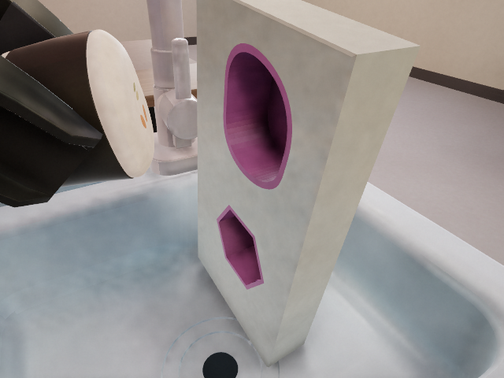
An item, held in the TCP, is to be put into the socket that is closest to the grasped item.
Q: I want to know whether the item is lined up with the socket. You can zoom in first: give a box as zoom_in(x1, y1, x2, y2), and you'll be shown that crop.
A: zoom_in(30, 0, 330, 300)
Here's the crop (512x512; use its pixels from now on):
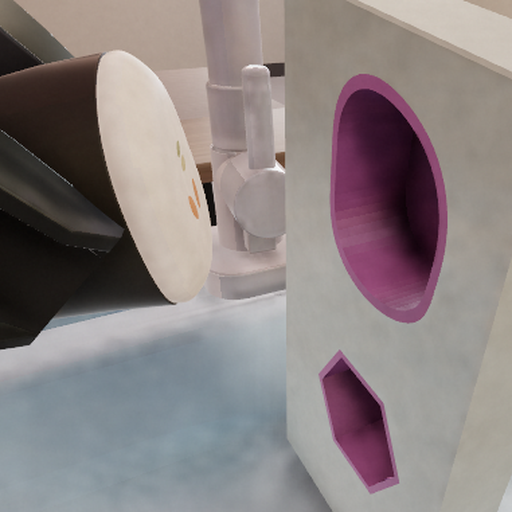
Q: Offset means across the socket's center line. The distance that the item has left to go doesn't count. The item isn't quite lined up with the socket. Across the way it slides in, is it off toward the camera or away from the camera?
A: toward
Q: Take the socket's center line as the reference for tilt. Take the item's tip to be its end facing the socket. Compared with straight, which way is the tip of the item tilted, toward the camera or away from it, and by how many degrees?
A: Toward the camera, 24°
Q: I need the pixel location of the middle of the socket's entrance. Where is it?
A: (378,205)
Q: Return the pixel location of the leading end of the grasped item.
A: (189,178)
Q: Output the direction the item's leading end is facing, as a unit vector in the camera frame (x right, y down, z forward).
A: [0.98, -0.20, 0.07]
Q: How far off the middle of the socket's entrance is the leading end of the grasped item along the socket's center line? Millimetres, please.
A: 37.3 mm
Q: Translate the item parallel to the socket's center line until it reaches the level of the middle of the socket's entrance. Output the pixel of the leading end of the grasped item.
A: (377,147)
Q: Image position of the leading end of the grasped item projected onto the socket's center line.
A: (201,244)
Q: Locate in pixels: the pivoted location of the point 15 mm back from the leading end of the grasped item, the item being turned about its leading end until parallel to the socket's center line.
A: (94,194)
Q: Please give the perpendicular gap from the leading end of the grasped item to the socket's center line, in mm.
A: 11.7 mm
